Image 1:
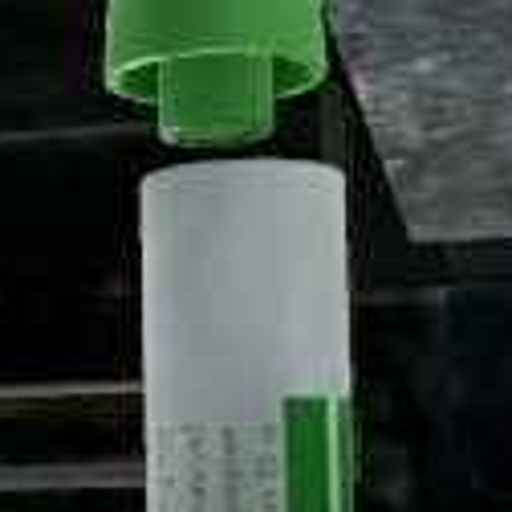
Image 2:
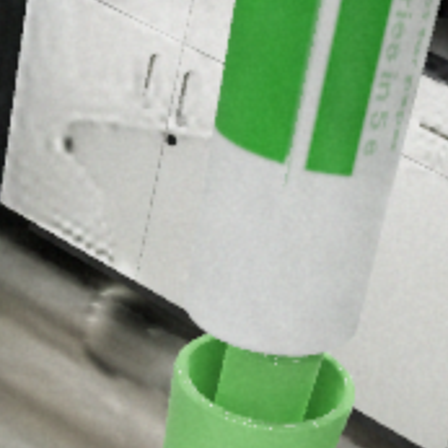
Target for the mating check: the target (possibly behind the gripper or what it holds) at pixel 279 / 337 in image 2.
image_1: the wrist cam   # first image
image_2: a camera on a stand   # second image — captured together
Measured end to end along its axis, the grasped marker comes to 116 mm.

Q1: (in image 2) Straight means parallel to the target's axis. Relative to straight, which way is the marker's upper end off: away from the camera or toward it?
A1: Its upper end is off away from the camera.

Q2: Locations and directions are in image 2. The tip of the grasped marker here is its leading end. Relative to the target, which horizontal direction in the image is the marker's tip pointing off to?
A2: Right

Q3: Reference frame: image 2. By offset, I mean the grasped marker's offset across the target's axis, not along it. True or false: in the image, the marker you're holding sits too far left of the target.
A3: True

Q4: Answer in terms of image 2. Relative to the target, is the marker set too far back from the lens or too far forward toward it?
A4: Too far forward toward the lens, 2 mm.

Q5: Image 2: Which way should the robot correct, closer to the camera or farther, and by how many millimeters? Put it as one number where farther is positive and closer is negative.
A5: +2 mm

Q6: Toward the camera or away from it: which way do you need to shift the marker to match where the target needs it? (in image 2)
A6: Away
